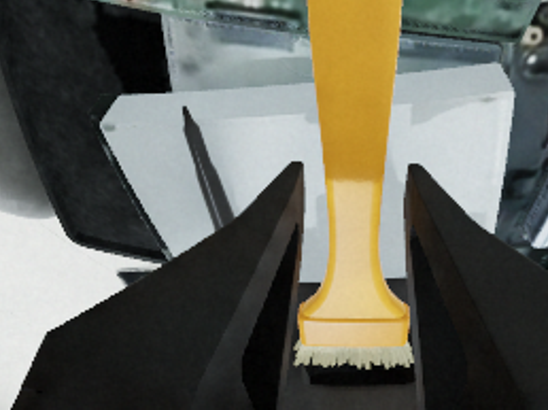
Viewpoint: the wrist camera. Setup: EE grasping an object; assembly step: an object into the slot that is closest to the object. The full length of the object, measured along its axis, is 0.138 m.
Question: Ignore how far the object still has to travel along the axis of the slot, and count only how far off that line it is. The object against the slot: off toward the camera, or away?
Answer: away

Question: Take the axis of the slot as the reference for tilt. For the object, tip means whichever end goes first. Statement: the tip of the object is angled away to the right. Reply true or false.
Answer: false

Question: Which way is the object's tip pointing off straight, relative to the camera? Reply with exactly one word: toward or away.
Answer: toward

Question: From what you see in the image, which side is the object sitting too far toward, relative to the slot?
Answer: The left

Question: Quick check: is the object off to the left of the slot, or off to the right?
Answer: It's off to the left.
